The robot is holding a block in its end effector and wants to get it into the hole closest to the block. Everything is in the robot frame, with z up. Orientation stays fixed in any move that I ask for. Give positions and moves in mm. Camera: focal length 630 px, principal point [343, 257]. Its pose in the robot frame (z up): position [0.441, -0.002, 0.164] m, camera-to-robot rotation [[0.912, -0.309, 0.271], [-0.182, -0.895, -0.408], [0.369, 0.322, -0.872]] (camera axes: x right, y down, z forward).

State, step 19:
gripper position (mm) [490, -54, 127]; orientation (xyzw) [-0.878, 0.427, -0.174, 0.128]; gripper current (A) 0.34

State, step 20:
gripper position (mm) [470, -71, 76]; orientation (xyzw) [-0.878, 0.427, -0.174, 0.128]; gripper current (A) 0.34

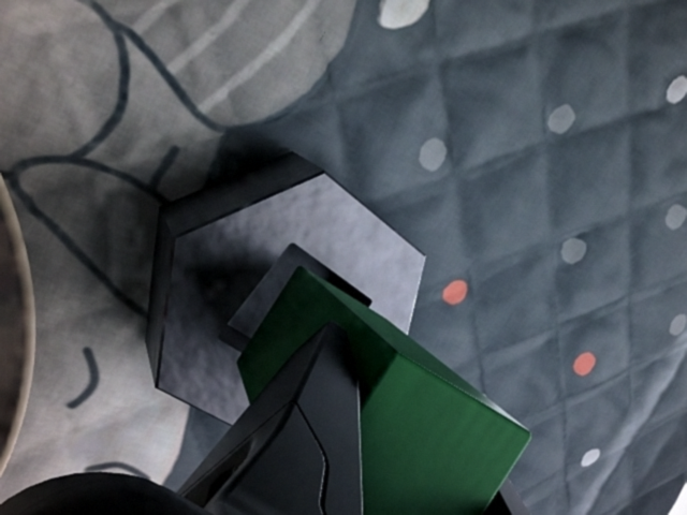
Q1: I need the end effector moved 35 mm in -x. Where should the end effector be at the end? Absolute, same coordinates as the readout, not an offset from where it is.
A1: [435, -71, 76]
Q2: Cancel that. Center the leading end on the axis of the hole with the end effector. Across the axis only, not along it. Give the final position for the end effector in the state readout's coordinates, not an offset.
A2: [469, -67, 76]
